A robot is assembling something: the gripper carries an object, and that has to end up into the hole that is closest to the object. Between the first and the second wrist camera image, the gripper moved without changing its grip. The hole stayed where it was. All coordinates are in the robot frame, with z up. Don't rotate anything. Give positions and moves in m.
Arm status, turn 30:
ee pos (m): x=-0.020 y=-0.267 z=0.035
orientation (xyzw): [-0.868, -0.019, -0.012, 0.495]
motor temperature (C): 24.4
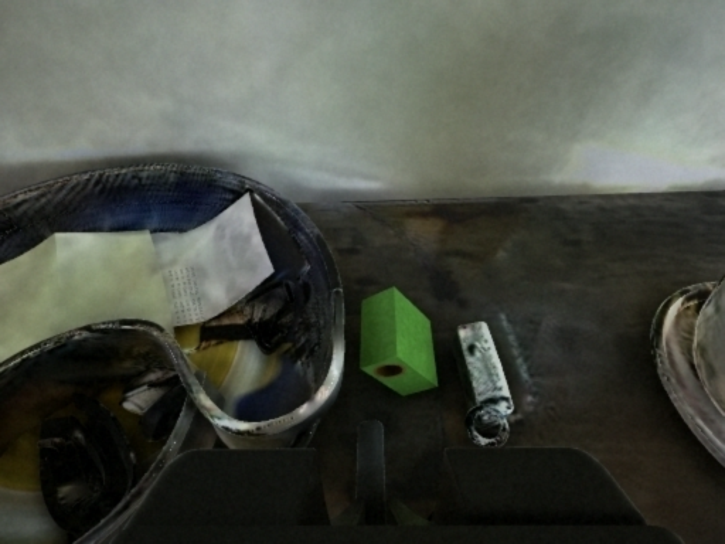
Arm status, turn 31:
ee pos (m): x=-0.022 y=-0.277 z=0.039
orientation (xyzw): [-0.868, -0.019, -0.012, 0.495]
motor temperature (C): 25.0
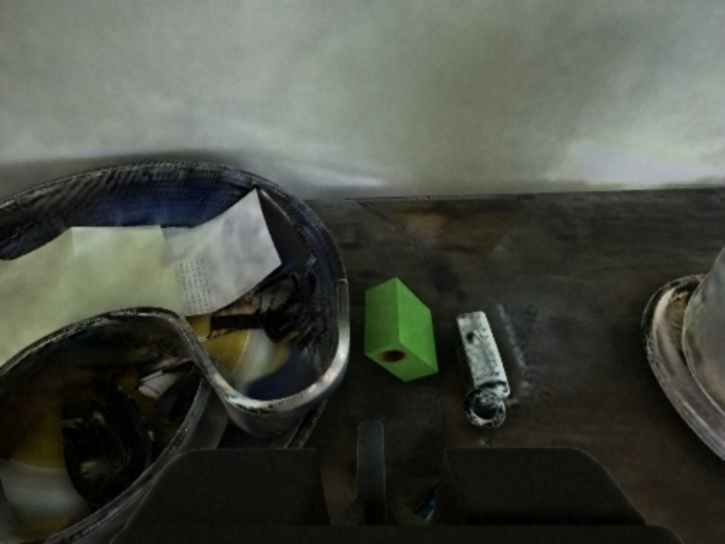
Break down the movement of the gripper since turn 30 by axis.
x=-0.002 y=-0.010 z=0.004
